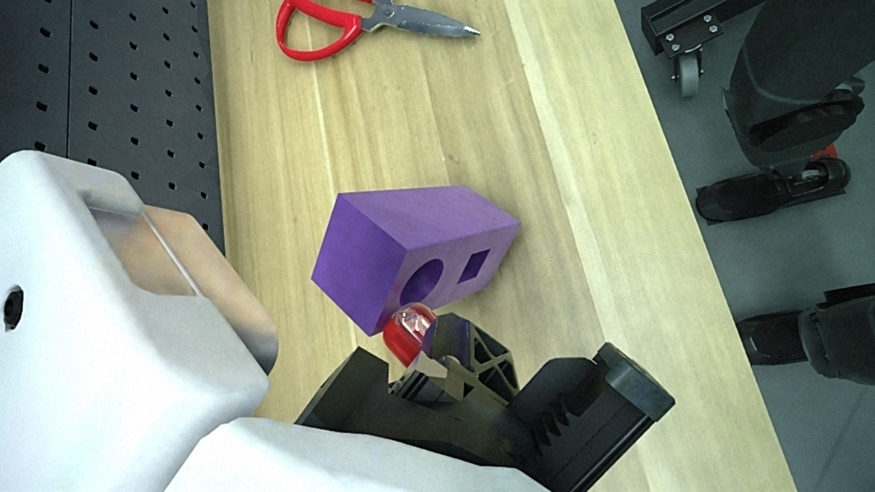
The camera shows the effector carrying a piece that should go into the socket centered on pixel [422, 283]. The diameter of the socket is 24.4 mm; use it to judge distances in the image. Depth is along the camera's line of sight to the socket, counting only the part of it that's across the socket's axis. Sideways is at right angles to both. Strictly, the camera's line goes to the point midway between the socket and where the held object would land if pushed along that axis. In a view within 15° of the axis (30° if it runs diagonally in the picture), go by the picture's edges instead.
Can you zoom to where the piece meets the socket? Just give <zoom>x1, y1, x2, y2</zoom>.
<zoom>280, 230, 460, 410</zoom>
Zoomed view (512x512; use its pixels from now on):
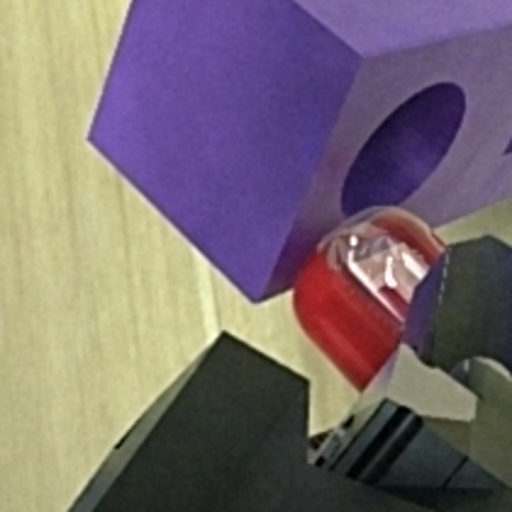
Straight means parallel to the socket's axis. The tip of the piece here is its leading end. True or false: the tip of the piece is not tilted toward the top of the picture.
False
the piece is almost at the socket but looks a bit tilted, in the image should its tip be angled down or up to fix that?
its tip should be angled down.
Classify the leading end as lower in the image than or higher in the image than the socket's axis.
Lower
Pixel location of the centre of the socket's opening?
[405, 153]
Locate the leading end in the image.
[338, 250]
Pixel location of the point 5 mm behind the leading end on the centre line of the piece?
[361, 274]
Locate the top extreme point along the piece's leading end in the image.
[384, 202]
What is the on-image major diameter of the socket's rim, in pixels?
174
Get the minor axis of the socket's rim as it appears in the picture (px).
71
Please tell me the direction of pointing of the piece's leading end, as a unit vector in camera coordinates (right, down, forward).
[-0.68, -0.60, 0.43]
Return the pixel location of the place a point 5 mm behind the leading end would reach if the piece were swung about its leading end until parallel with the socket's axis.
[362, 272]
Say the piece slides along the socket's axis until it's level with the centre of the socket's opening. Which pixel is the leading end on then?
[333, 245]
